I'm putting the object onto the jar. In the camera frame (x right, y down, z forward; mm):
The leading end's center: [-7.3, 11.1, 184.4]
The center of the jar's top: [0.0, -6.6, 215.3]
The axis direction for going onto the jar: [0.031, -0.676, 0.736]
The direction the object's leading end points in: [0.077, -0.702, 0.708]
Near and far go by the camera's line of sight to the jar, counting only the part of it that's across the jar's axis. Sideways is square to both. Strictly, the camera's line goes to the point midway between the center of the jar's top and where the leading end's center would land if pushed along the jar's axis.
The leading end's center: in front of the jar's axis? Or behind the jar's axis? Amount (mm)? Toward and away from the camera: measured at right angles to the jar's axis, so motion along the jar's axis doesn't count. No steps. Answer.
In front, 7.5 mm
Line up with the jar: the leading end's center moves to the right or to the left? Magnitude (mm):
Right, 6.7 mm
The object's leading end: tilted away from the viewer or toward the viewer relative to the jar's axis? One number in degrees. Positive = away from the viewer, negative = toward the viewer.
-2.4
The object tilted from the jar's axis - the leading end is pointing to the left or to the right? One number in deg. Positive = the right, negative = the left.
2.5
